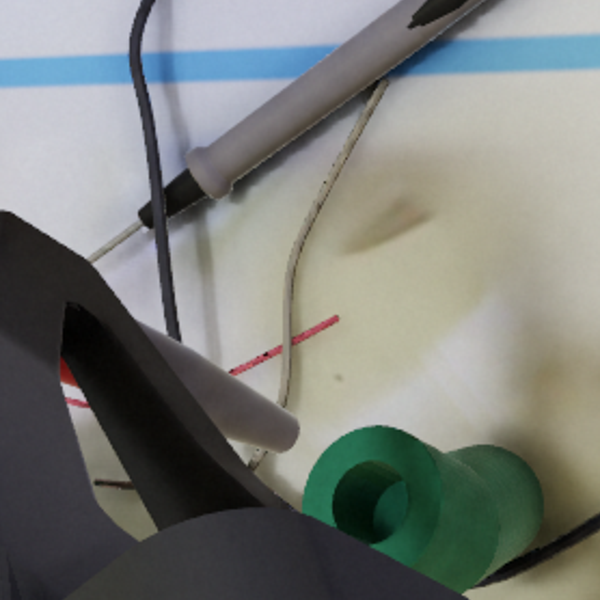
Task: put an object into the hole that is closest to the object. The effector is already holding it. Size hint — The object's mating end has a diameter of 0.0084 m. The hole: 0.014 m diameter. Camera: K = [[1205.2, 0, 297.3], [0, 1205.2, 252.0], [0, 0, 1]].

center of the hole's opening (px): (369, 502)
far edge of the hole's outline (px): (335, 487)
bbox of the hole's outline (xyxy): [332, 460, 407, 544]
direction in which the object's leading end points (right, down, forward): [0.56, 0.37, 0.74]
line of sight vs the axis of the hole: 29 deg
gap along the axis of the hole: 35.1 mm
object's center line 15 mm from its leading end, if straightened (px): (226, 406)
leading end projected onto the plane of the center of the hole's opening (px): (391, 483)
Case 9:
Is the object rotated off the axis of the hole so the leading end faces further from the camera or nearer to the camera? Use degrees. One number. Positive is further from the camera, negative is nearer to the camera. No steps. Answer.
-5
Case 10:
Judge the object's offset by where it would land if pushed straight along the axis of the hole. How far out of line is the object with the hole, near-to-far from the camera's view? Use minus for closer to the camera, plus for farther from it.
-2.4 mm
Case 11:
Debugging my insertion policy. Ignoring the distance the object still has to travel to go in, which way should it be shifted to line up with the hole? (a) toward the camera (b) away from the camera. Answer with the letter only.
b
